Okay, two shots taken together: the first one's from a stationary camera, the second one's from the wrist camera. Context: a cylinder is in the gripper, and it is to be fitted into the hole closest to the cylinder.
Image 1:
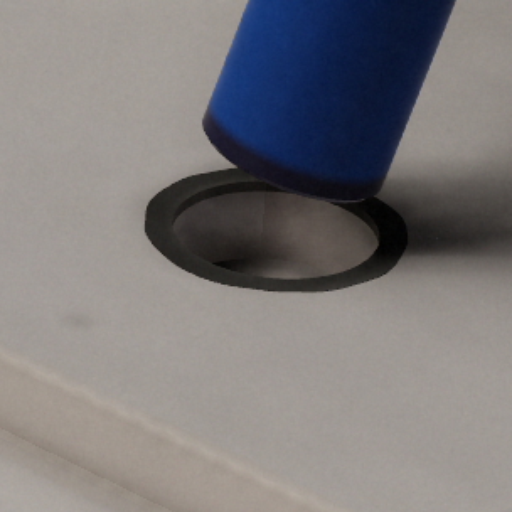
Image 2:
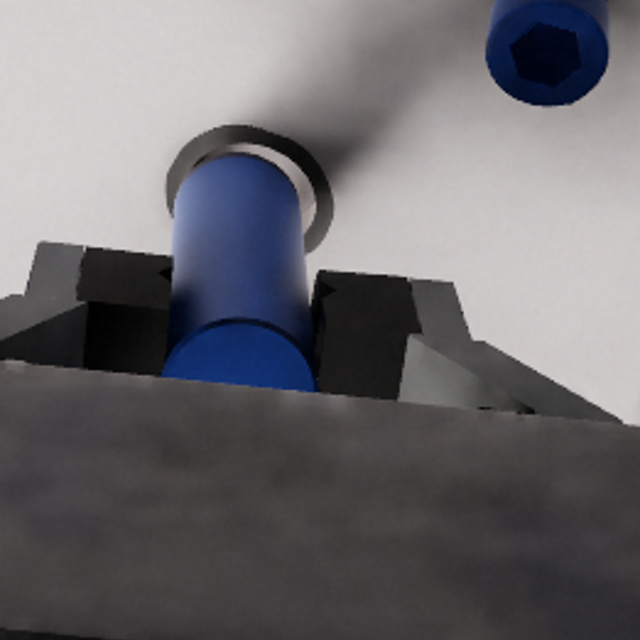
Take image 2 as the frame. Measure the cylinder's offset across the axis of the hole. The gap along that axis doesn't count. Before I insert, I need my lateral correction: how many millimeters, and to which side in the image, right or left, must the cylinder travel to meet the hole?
1.1 mm, right

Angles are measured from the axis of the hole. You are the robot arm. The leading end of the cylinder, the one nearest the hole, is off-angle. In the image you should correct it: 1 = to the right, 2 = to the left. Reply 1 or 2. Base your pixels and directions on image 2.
1

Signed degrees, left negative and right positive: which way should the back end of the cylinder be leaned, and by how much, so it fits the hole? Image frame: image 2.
-7°

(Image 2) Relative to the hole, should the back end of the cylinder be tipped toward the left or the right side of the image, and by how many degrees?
Toward the left side, 7 degrees

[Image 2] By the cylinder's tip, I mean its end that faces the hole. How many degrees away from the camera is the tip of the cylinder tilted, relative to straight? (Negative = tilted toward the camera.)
15°

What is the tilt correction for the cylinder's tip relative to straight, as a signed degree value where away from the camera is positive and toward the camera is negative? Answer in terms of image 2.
-15°

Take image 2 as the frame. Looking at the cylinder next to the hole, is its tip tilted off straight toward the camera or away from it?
Its tip is tilted off away from the camera.

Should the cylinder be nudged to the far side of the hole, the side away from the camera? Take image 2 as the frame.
Yes

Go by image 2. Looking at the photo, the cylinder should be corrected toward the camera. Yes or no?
No

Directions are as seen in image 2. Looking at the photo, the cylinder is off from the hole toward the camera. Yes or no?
Yes
